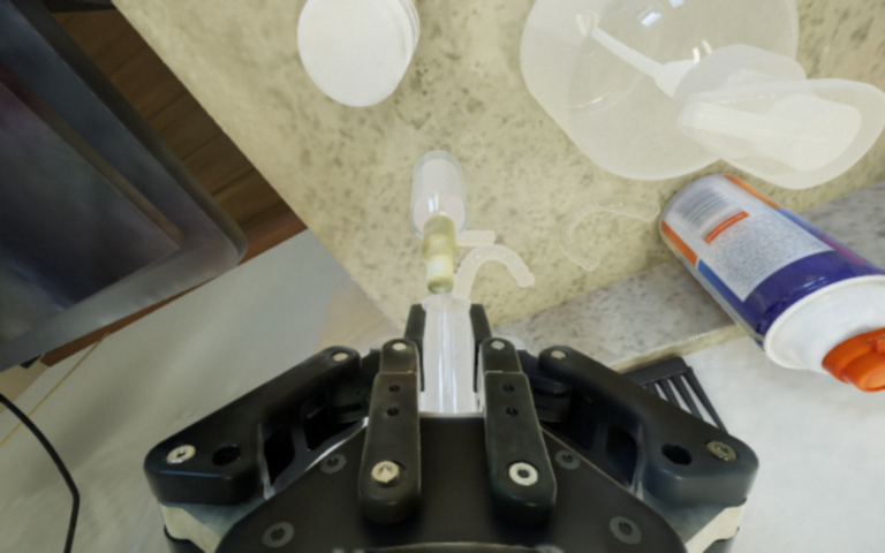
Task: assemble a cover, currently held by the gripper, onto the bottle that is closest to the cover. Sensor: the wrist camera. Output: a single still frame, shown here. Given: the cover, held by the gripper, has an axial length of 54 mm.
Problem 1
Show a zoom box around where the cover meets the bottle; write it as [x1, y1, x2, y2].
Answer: [360, 240, 540, 420]
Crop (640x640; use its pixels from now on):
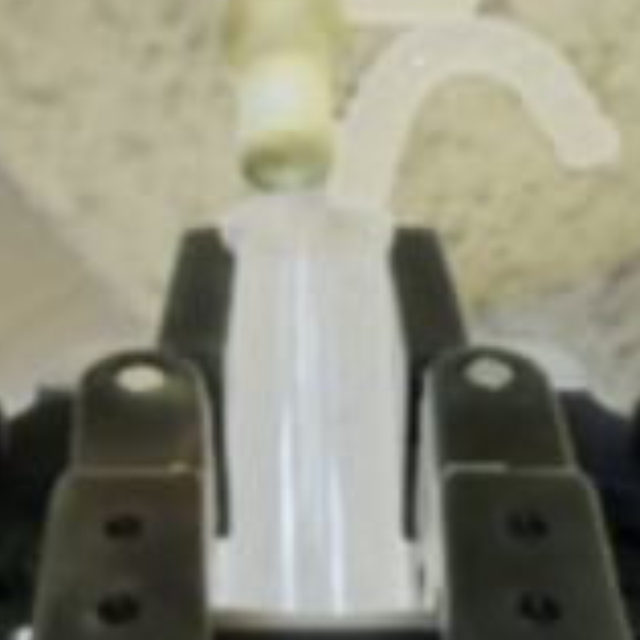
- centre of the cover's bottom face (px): (306, 224)
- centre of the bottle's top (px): (286, 164)
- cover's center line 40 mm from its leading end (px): (312, 558)
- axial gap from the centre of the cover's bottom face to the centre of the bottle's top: 5 mm
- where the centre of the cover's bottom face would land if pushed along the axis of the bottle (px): (305, 197)
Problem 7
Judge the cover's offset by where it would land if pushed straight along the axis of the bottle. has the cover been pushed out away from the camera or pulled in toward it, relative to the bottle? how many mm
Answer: pushed out away from the camera, 5 mm
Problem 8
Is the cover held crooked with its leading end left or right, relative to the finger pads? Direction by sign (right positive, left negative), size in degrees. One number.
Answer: -1
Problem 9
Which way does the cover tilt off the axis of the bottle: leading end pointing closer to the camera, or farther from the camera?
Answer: closer
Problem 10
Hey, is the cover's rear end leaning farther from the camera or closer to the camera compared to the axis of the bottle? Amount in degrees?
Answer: farther, 25°
